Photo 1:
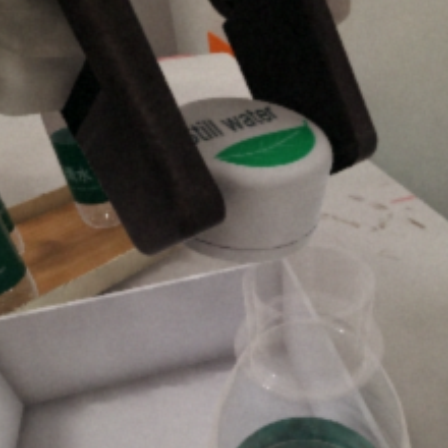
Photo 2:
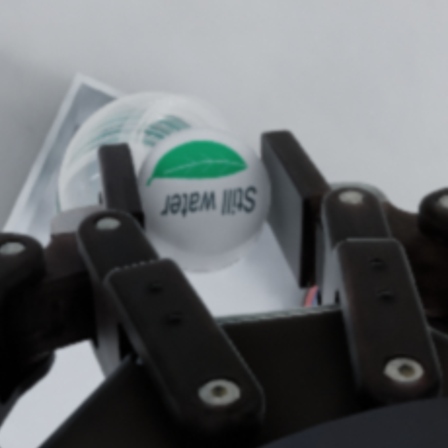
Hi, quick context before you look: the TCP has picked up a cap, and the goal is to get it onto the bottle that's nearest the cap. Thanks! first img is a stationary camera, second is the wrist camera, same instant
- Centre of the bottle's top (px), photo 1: (308, 277)
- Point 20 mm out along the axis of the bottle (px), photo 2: (198, 126)
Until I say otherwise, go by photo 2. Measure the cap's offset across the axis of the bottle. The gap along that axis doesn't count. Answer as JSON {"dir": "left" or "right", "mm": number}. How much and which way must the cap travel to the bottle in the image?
{"dir": "left", "mm": 1.6}
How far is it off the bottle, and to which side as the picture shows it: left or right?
1.6 mm to the right
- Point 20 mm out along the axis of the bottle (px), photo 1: (308, 179)
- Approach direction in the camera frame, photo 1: [0.06, 0.75, 0.66]
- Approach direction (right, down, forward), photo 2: [0.00, 0.16, 0.99]
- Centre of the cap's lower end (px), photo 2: (198, 209)
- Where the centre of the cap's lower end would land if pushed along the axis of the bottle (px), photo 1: (243, 243)
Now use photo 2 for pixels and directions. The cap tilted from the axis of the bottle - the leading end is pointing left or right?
Right
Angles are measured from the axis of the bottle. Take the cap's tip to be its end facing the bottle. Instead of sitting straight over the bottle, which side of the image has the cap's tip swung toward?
Right
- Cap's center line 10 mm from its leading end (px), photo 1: (244, 164)
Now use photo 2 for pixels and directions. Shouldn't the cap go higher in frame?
Yes
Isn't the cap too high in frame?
No
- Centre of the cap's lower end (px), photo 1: (239, 209)
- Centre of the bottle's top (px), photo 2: (184, 142)
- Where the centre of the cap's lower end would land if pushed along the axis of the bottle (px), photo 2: (192, 213)
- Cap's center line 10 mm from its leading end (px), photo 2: (202, 196)
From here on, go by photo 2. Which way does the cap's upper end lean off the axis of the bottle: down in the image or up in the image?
Up
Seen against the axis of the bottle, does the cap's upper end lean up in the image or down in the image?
Up
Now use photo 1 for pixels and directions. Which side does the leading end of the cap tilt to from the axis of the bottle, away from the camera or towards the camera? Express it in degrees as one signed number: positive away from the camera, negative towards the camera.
7
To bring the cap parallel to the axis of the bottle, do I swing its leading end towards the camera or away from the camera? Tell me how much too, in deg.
7° towards
